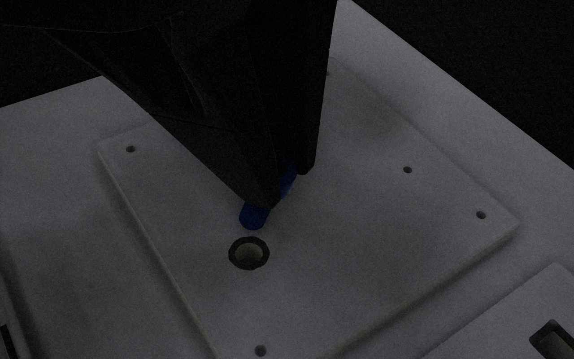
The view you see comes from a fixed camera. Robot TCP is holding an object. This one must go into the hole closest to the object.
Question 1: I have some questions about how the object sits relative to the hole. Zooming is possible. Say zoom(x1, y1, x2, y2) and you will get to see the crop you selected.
zoom(190, 170, 290, 270)
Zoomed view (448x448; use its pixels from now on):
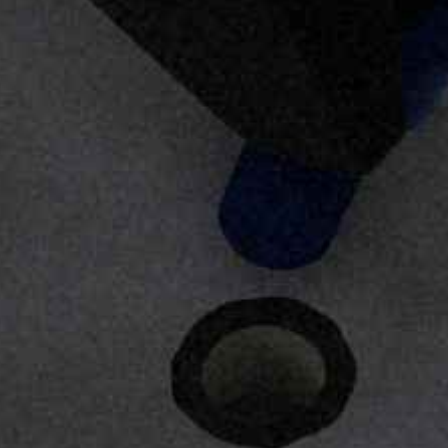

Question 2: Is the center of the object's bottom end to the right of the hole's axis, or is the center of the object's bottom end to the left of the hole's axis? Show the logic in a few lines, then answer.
Leading end at (275, 221), hole at (263, 370)
Gap along the axis ≈ 8.9 mm
Pushed straight in, it lands at (274, 294)
Its miss has a component of 10.1 px to the right
Scale that way ≈ 13.96 px/mm
Offset = 10.1 / 13.96 = 0.7 mm
So: Right

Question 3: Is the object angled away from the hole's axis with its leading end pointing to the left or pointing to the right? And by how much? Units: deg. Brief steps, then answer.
Leading end at (275, 221)
10 mm back along its center line: (310, 144)
If it were straight, that would be at (277, 132)
The difference has a component of 32.7 px to the right
At about 15.05 px/mm, that's 32.7 / 15.05 = 2.2 mm
Its top leans asin(2.2 / 10) = 13° that way, so its leading end points to the left
So: 13° left

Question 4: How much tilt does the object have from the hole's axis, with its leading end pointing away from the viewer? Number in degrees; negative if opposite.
+5

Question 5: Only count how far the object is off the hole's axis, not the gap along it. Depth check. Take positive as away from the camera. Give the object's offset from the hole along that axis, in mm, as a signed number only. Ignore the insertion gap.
+6.5

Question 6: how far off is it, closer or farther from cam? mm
farther, 6.5 mm
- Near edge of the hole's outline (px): (262, 424)
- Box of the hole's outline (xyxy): [201, 318, 325, 423]
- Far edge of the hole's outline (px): (264, 317)
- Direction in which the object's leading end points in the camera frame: [-0.28, 0.57, 0.77]
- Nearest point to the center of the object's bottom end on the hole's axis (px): (264, 298)
